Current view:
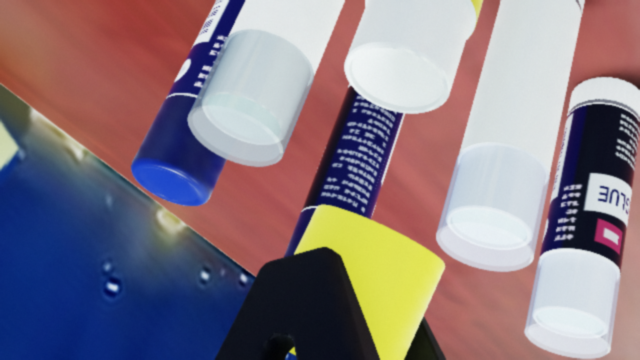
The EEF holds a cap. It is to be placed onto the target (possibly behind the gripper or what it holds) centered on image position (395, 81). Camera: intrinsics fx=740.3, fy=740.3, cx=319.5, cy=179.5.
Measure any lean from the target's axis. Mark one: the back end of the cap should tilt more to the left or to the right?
right

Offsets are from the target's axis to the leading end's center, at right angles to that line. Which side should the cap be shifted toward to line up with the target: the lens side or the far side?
the far side

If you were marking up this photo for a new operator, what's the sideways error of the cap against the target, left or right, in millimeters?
Right, 6.4 mm

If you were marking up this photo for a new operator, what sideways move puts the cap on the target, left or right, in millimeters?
Left, 6.4 mm

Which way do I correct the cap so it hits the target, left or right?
left

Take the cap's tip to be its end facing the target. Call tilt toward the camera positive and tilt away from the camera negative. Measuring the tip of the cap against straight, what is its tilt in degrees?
+16°

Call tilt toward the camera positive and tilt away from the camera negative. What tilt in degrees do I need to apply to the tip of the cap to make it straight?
-16°

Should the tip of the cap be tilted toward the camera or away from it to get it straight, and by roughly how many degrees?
Away from the camera, 16°
